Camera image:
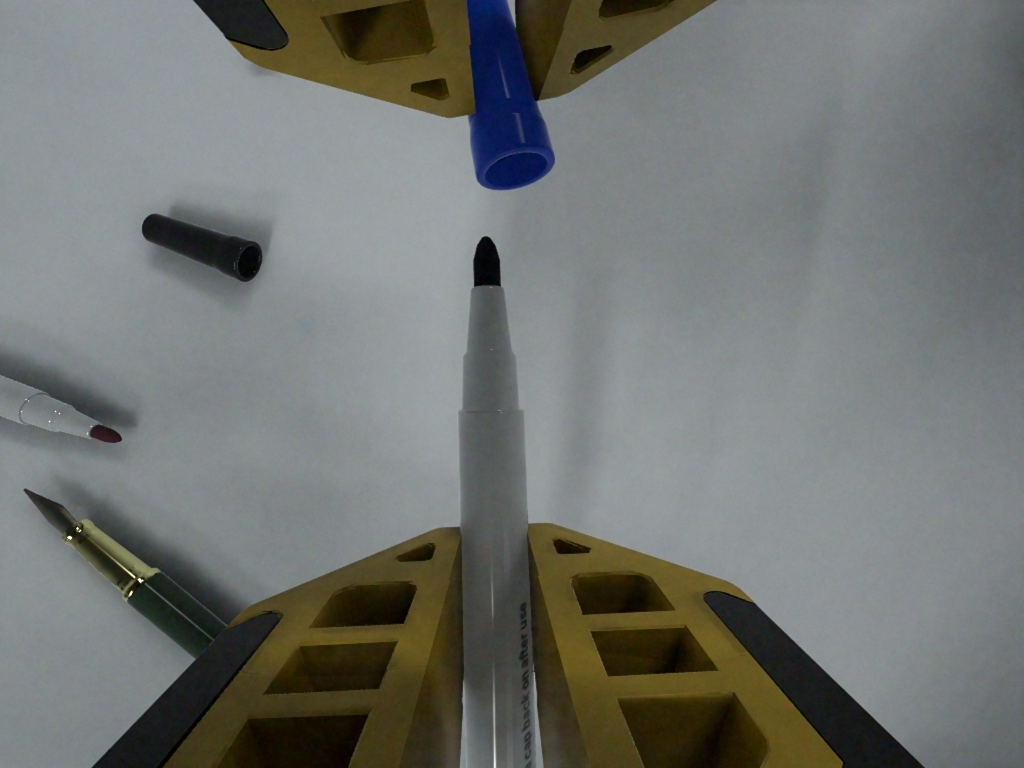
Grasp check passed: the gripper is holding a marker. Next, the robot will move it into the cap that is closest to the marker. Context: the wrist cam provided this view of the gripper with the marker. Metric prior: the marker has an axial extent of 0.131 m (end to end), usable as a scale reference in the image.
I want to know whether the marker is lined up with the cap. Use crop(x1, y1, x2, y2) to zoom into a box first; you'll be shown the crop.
crop(340, 110, 660, 430)
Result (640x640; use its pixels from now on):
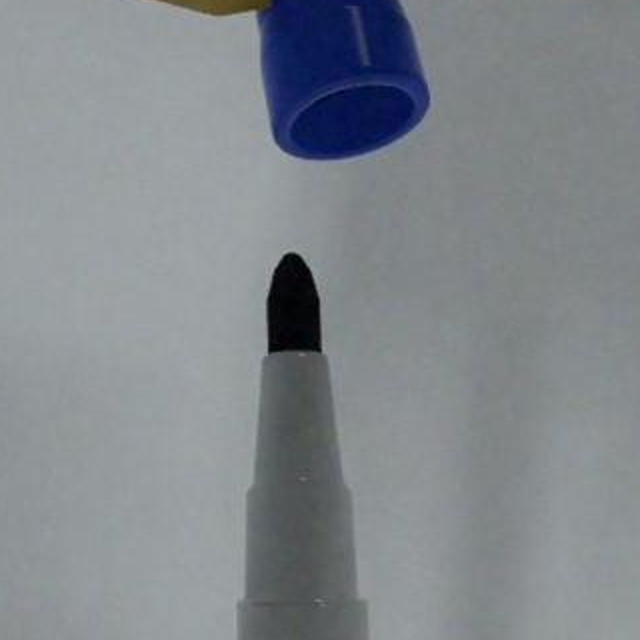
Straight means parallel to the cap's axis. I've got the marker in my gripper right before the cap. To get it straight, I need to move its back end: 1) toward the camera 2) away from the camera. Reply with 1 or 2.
1
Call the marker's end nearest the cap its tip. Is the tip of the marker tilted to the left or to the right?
The tip is tilted to the right.
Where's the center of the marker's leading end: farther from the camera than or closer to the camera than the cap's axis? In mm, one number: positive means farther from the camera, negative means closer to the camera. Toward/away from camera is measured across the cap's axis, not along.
-1.1
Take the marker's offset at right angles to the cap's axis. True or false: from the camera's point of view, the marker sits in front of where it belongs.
True
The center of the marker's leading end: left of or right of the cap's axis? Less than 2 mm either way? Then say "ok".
Left
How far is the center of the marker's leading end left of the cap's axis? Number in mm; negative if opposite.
7.4
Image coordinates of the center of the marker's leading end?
(291, 253)
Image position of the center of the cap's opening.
(352, 122)
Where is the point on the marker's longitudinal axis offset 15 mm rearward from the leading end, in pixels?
(297, 432)
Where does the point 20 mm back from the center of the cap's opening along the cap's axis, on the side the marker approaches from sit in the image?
(403, 346)
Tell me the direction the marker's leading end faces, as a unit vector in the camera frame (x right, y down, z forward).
[-0.03, -1.00, -0.04]
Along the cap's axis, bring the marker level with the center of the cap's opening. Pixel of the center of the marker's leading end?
(266, 136)
